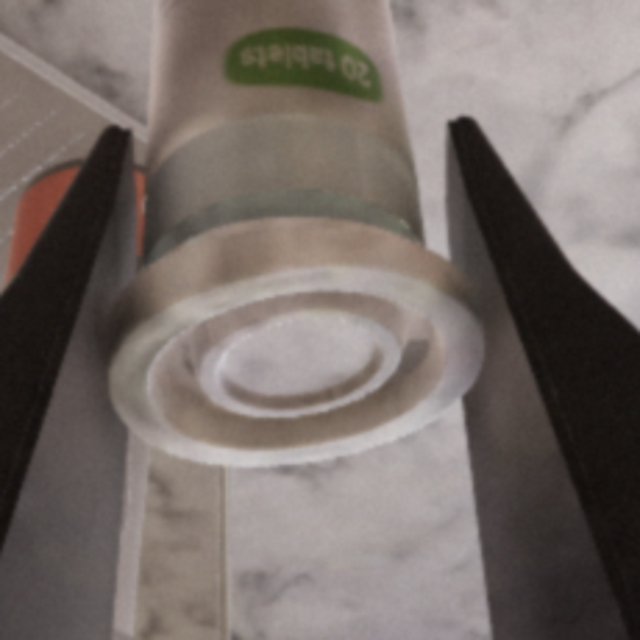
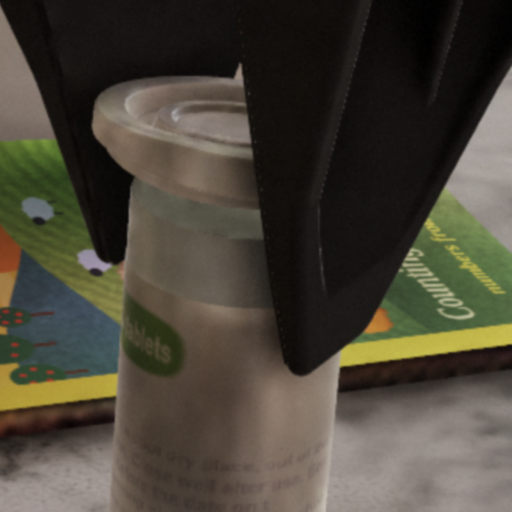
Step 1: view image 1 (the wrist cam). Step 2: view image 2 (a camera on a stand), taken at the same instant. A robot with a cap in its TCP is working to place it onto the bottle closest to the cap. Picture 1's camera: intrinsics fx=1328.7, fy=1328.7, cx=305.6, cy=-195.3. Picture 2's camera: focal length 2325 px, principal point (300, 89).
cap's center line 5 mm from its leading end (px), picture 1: (294, 358)
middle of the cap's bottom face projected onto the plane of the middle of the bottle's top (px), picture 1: (291, 271)
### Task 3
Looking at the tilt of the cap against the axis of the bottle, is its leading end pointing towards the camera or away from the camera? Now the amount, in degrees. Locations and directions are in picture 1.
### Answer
towards, 3°
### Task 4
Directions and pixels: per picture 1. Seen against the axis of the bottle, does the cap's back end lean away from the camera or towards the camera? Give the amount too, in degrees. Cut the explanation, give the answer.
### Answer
away, 3°
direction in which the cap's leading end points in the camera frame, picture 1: [-0.03, -0.60, 0.80]
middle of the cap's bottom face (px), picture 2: (230, 164)
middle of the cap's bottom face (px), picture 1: (293, 309)
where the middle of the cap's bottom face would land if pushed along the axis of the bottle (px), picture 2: (227, 195)
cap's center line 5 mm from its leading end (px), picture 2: (235, 126)
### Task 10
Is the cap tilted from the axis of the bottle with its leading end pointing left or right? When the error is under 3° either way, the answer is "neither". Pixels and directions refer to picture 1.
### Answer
neither
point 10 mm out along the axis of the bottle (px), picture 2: (249, 118)
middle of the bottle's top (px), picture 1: (286, 285)
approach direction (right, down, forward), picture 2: [-0.09, 0.94, 0.34]
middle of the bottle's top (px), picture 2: (243, 193)
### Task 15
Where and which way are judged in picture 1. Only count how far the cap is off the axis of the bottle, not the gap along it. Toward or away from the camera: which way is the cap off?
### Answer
Toward the camera
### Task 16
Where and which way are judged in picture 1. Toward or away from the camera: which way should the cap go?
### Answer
Away from the camera
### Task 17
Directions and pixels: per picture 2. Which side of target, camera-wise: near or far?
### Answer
Near.
